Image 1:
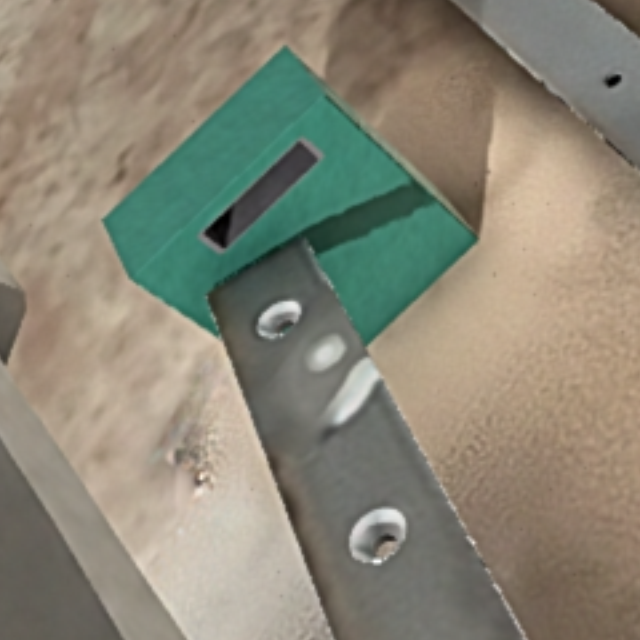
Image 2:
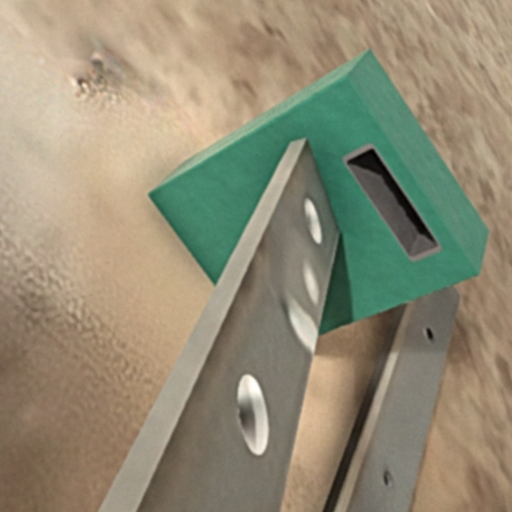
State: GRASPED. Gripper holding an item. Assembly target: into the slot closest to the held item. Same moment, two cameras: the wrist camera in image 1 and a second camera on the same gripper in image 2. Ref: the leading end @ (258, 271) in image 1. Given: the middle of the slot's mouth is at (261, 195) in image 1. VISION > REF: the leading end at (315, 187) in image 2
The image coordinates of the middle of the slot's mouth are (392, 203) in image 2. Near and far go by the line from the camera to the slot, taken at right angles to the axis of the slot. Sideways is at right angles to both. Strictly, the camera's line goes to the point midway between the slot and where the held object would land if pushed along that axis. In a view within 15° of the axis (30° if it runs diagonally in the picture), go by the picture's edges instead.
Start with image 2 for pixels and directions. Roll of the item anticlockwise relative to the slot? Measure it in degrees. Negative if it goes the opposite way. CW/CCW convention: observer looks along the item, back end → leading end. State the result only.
-15
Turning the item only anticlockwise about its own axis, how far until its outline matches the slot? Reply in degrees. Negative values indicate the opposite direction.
+15
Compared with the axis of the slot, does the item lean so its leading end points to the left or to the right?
left
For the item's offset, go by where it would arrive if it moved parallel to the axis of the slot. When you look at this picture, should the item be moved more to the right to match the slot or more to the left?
right
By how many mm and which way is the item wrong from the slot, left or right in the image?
17 mm left
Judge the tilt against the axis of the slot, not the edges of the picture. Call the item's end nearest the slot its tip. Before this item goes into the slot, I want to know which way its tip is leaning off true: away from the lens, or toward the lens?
Away from the lens
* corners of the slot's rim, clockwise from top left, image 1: (201, 233), (299, 140), (320, 159), (224, 250)
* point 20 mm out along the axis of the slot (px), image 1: (301, 257)
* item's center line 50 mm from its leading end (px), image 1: (325, 418)
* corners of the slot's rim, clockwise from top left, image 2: (345, 161), (373, 147), (439, 245), (410, 257)
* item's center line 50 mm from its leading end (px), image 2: (279, 293)
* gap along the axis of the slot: 3 mm
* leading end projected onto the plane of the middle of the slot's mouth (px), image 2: (319, 182)
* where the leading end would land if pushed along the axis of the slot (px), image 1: (253, 263)
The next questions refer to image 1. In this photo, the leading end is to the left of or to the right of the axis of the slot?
left
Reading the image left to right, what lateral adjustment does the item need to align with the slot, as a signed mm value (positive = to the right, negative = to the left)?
+9 mm
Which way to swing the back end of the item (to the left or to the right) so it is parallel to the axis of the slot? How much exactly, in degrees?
right, 3°
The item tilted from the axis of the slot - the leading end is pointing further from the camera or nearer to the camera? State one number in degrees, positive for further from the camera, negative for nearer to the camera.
+13
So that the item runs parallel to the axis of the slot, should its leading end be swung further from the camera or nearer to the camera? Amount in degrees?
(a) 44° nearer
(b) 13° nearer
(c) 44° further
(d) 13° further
b
